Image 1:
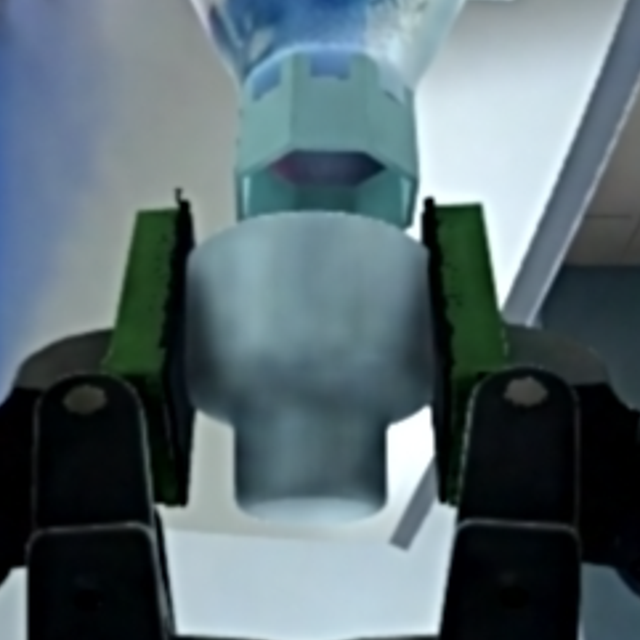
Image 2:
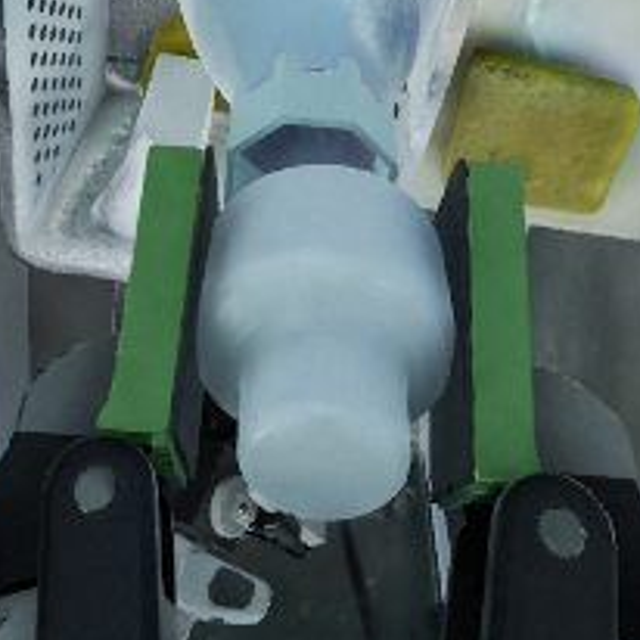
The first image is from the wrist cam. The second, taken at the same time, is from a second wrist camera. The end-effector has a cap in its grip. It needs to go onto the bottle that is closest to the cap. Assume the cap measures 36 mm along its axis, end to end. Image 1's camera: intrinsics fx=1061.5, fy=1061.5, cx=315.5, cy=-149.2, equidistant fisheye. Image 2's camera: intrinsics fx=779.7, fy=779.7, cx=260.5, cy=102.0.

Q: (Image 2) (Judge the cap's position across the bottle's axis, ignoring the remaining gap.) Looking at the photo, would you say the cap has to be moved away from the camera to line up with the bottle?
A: No
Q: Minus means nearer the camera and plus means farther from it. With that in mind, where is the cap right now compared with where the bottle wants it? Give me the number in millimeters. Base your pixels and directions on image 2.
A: +2 mm
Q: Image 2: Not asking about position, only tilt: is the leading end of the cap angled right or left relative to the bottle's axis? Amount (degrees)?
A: 0°
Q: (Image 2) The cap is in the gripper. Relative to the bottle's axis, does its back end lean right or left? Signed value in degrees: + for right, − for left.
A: 0
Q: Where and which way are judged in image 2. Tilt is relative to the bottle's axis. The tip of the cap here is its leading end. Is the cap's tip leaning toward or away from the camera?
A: It's leaning away from the camera.
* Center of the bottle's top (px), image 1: (326, 202)
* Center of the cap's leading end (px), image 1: (310, 266)
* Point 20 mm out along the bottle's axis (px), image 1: (325, 313)
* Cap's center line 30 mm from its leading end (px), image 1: (310, 469)
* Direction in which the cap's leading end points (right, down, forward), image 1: [-0.01, -0.66, 0.75]
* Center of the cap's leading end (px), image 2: (321, 258)
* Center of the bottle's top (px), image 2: (309, 186)
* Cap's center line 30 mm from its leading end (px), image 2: (323, 425)
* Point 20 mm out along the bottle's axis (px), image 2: (308, 282)
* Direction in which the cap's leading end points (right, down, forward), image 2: [0.06, -0.46, 0.88]
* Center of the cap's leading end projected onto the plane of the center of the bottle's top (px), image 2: (321, 196)
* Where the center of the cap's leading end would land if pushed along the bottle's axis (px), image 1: (311, 194)
